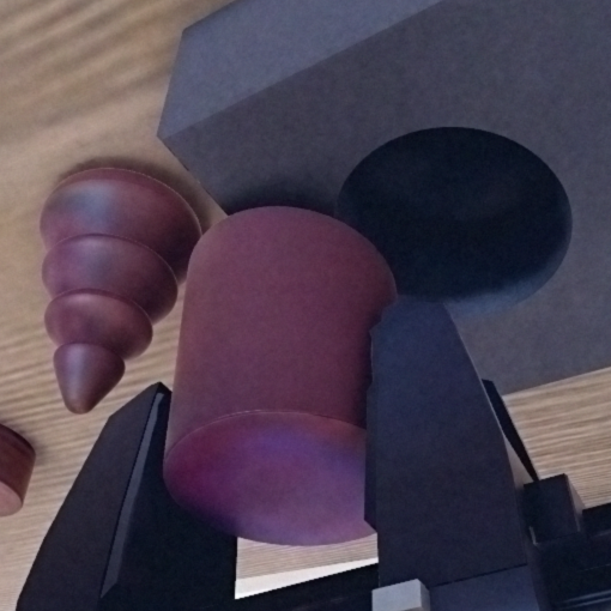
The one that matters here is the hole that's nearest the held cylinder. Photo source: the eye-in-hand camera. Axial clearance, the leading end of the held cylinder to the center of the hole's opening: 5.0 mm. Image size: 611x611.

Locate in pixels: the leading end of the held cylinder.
(294, 291)
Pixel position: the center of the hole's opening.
(452, 235)
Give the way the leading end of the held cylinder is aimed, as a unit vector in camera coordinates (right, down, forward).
[-0.05, -0.78, 0.63]
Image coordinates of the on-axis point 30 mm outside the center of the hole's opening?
(468, 378)
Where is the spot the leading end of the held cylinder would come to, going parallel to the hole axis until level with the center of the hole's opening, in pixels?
(296, 270)
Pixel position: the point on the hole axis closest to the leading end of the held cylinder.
(454, 256)
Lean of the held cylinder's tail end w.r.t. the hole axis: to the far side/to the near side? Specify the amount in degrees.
Near side, 1°
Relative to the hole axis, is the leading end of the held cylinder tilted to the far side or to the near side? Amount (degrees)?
Far side, 1°
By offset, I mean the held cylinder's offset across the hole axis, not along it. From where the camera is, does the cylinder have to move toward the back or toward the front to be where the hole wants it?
front
